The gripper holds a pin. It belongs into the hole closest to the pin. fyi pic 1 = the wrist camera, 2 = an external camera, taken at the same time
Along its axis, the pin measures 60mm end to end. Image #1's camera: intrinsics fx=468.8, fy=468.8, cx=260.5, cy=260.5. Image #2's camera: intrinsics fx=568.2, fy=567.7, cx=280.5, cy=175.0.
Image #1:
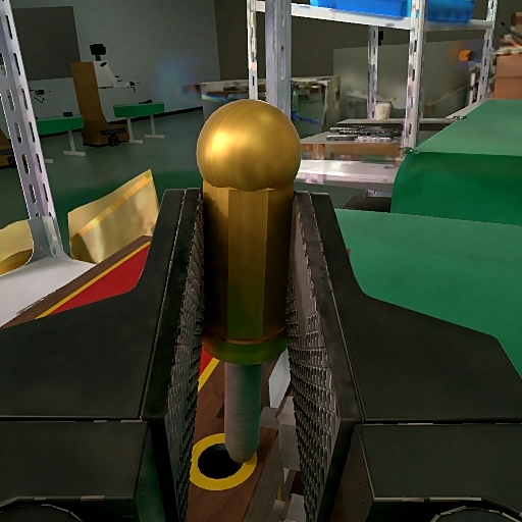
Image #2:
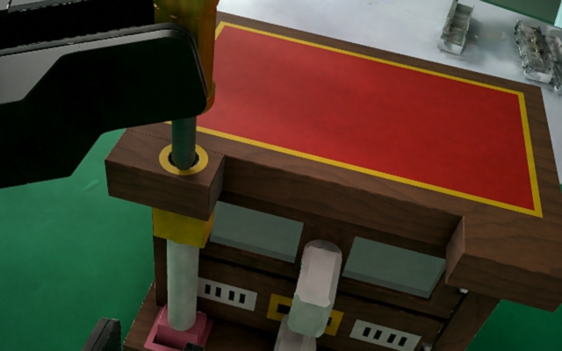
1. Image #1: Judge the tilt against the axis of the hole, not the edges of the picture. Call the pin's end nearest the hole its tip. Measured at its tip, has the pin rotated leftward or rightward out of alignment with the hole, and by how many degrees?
Leftward, 5°
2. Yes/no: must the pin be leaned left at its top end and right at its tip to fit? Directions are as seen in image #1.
yes
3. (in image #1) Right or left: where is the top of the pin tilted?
right
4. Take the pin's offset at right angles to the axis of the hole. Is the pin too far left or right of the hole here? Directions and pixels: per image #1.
right
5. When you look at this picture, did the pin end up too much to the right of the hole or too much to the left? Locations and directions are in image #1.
right
